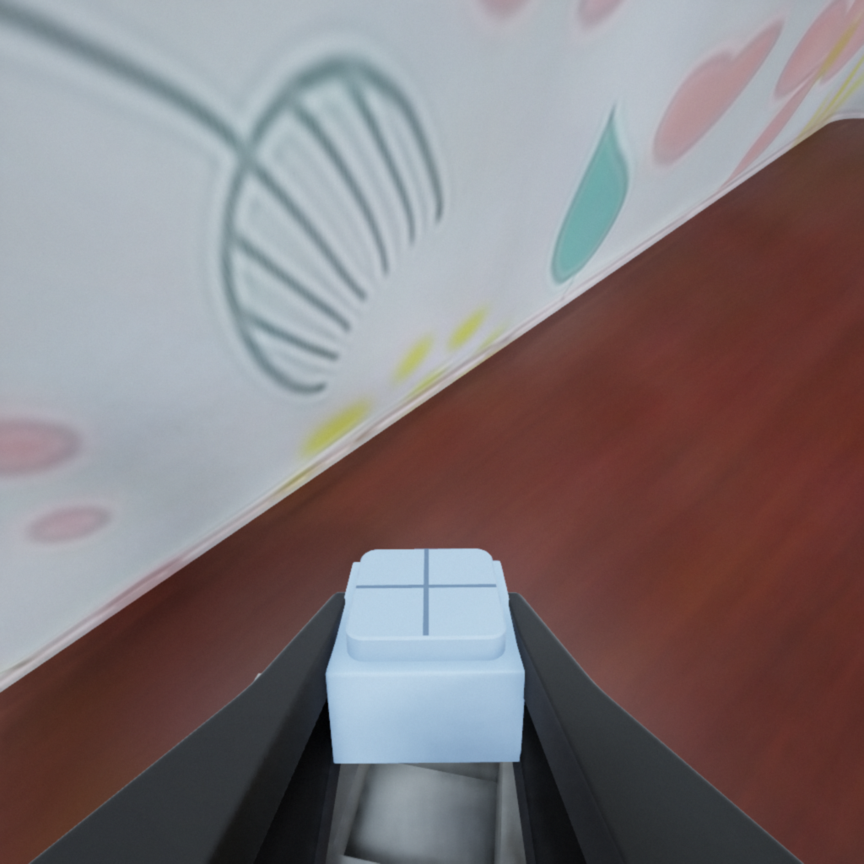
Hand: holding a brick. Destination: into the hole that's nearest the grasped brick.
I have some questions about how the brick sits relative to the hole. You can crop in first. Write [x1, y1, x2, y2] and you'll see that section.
[180, 374, 670, 864]
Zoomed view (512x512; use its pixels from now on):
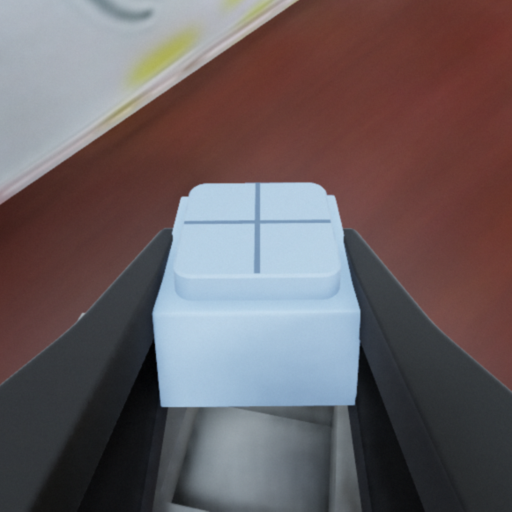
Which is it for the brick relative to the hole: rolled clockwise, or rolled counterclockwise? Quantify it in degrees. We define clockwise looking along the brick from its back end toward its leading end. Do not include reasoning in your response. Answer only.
9.2° counterclockwise
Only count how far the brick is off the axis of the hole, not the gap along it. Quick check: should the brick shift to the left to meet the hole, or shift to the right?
It should shift to the right.
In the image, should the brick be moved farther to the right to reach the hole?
Yes
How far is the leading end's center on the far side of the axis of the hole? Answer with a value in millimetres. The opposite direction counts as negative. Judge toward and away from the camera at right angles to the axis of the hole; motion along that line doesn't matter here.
-2.1
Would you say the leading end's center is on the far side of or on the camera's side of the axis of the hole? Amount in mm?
2.1 mm to the camera's side
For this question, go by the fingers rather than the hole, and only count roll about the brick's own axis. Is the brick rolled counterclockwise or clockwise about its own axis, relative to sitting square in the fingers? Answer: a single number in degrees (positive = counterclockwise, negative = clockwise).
0.6
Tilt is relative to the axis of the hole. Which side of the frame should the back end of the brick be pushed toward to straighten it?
Right
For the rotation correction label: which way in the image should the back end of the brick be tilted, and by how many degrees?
Right, 4.3°
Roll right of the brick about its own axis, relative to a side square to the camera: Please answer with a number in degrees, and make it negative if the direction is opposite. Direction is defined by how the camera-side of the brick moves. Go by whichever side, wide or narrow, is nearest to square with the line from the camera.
-0.7
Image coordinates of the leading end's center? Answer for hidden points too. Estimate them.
(258, 329)
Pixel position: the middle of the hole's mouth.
(258, 434)
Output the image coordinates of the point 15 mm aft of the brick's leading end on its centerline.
(257, 264)
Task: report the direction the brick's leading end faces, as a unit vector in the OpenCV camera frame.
[0.01, 0.95, 0.32]
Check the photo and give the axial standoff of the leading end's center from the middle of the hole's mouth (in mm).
29.7
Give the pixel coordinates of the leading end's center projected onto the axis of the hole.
(268, 321)
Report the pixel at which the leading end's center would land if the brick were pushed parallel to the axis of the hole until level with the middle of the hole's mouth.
(249, 442)
